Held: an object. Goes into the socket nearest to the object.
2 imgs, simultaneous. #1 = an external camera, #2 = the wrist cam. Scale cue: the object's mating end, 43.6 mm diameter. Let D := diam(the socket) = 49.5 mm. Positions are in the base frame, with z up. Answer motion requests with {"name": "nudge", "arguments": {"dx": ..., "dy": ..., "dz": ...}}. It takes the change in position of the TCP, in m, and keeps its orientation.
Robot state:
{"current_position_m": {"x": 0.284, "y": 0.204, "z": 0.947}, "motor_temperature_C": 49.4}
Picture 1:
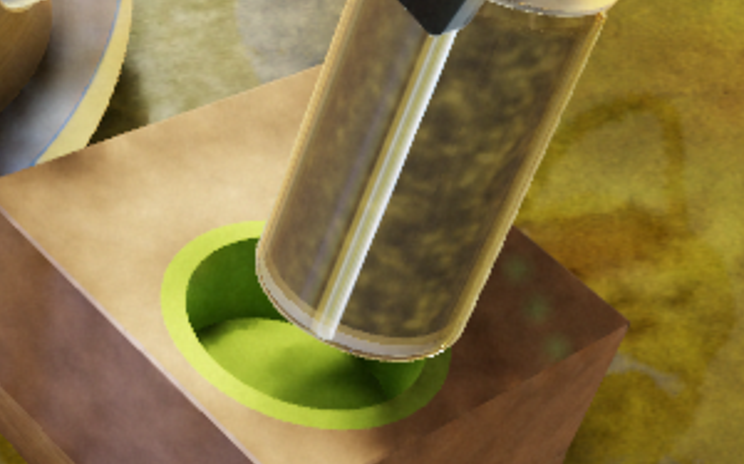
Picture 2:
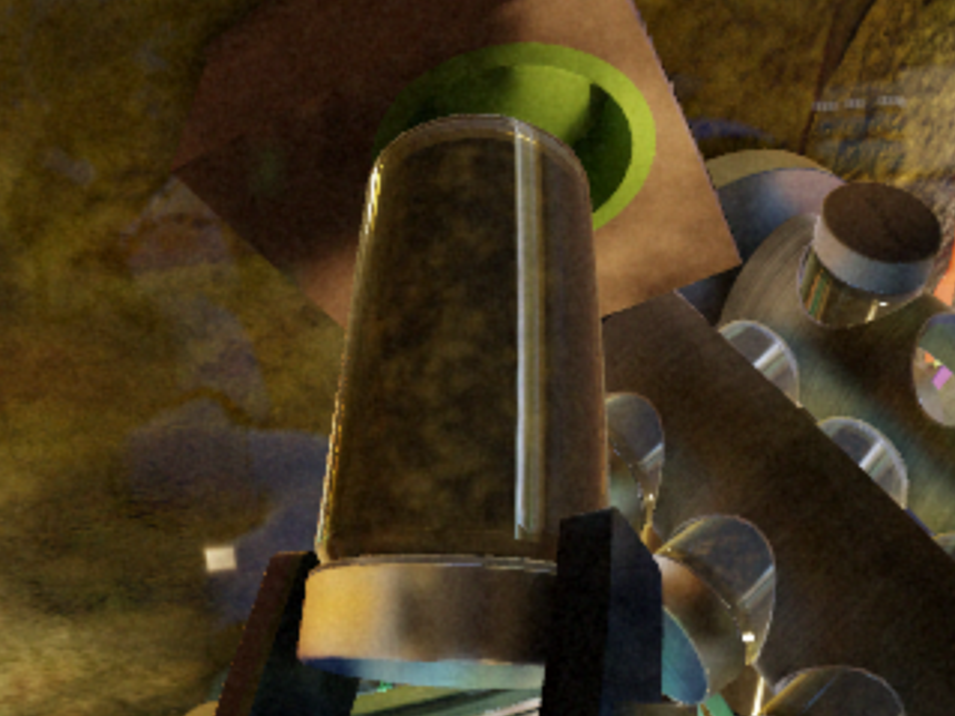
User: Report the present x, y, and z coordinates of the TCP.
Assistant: {"x": 0.284, "y": 0.204, "z": 0.947}
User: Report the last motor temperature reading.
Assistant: 49.4 C
